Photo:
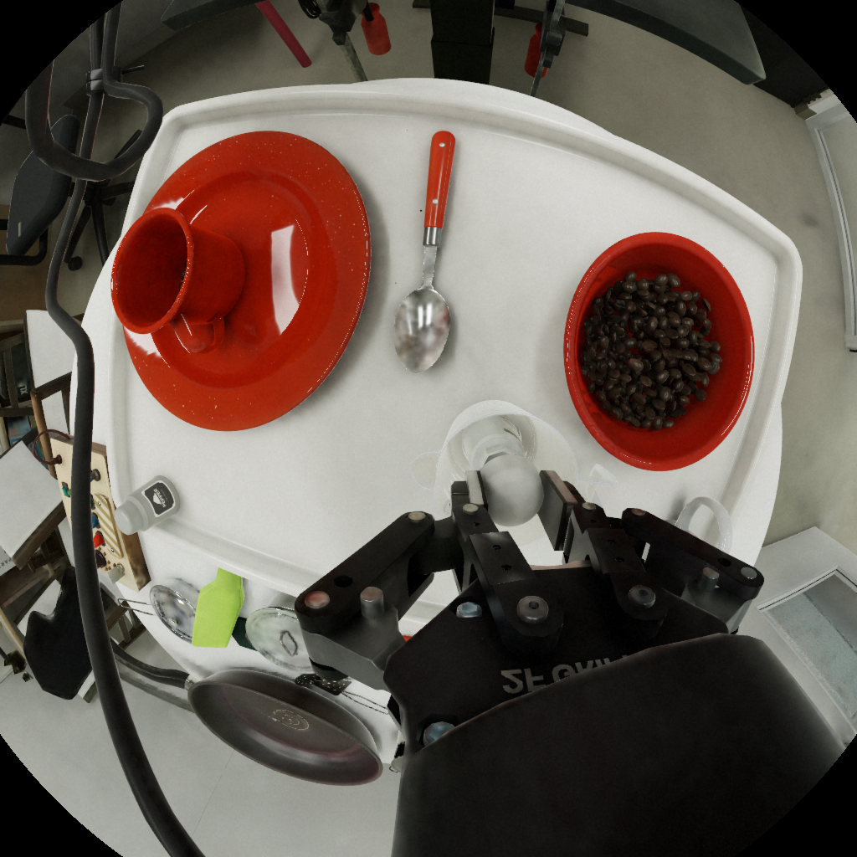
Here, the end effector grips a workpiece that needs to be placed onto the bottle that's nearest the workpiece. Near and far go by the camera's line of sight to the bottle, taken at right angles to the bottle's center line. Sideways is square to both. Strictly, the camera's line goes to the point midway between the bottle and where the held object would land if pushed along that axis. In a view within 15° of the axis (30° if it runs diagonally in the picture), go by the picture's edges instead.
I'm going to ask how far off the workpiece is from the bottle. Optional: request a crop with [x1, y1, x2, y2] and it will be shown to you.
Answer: [410, 390, 580, 560]
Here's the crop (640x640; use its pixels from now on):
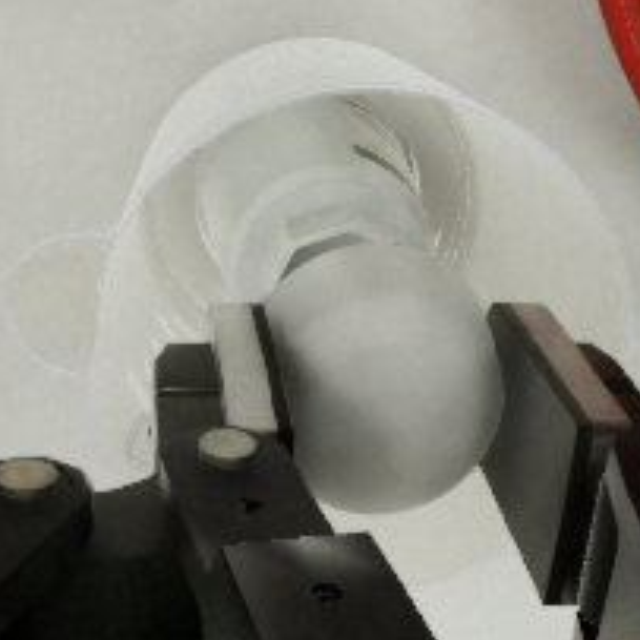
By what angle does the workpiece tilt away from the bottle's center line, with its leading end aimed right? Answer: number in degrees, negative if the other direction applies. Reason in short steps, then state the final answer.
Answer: Leading end at [367, 364]
10 mm back along its center line: [381, 398]
If it were straight, that would be at [378, 396]
The difference has a component of 2.5 px right
At about 8.39 px/mm, that's 2.5 / 8.39 = 0.3 mm
Its back end leans asin(0.3 / 10) = 2° that way, so its leading end points left
Answer: -2
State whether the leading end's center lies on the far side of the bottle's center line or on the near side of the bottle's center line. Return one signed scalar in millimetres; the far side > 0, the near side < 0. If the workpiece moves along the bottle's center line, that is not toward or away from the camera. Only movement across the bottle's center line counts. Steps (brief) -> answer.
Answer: Leading end at [367, 364], bottle at [342, 302]
Gap along the axis ≈ 41.4 mm
Pushed straight on, it lands at [332, 258]
Its miss has a component of 45.0 px to the near side
Scale that way ≈ 6.02 px/mm
Offset = 45.0 / 6.02 = 7.5 mm
Answer: -7.5
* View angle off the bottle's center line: 22 degrees
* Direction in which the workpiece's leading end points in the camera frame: [0.04, -0.26, 0.96]
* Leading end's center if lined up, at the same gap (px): [379, 415]
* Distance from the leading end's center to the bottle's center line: 7.5 mm
